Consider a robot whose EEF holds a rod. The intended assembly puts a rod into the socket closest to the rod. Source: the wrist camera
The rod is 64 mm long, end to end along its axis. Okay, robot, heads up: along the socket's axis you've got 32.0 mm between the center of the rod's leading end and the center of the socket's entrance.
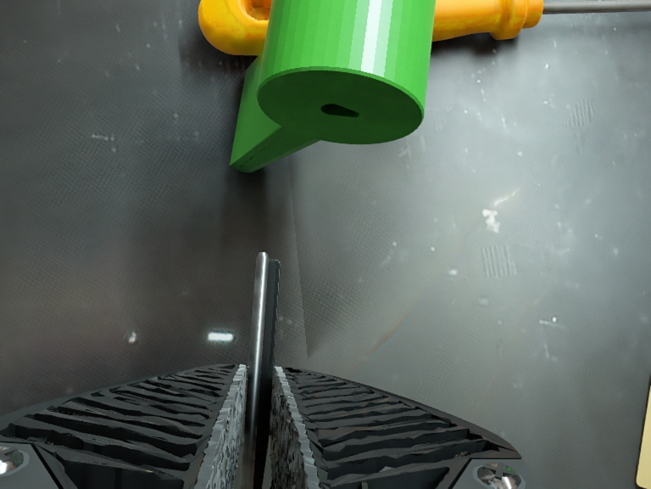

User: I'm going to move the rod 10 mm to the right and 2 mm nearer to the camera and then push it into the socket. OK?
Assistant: Not yet. Swing the rod's back end 5° to the left, pivoting on its leading end. Then make that move, and push it straight in.
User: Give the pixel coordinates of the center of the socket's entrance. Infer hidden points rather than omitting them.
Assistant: [339, 112]
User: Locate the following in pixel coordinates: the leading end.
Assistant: [269, 253]
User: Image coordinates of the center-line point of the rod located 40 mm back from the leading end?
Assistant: [254, 460]
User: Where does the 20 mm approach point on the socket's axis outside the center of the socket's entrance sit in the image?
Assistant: [327, 202]
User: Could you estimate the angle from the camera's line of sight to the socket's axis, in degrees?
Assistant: 65°
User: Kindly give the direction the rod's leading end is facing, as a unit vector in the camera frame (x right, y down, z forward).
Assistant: [0.05, -0.98, 0.21]
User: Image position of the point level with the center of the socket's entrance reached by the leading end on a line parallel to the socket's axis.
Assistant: [291, 109]
